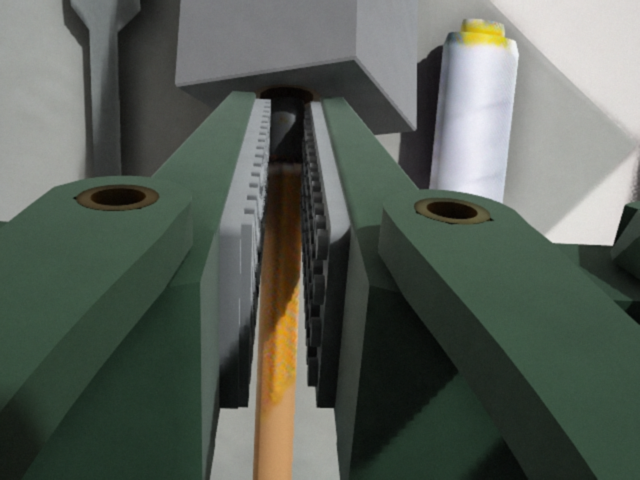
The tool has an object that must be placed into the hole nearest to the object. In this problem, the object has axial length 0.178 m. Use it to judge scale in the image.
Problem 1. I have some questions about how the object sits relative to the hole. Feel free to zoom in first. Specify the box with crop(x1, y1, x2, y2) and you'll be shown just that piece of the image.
crop(190, 50, 380, 240)
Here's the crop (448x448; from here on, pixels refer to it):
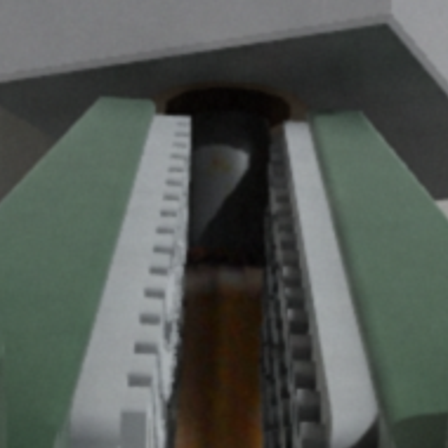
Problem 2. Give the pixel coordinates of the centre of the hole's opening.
[228, 110]
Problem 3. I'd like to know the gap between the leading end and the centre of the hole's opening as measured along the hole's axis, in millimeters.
1.3 mm
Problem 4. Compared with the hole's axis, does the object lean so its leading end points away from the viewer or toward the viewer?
toward
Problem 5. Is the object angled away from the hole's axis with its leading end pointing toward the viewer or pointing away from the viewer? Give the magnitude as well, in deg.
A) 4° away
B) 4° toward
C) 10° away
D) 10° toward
D
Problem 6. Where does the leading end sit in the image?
[230, 117]
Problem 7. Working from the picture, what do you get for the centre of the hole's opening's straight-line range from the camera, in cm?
13.1 cm
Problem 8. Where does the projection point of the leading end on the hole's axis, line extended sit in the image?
[228, 124]
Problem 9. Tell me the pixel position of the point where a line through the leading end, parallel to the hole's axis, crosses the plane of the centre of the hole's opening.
[230, 103]
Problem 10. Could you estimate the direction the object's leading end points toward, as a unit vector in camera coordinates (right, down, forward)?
[0.04, -1.00, -0.02]
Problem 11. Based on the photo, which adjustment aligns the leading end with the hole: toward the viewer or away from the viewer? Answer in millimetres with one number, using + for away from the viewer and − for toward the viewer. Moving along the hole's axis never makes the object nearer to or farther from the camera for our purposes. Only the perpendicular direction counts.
+1.7
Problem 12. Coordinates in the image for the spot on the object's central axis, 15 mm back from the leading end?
[223, 291]
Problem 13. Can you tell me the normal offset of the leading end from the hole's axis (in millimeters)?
1.7 mm
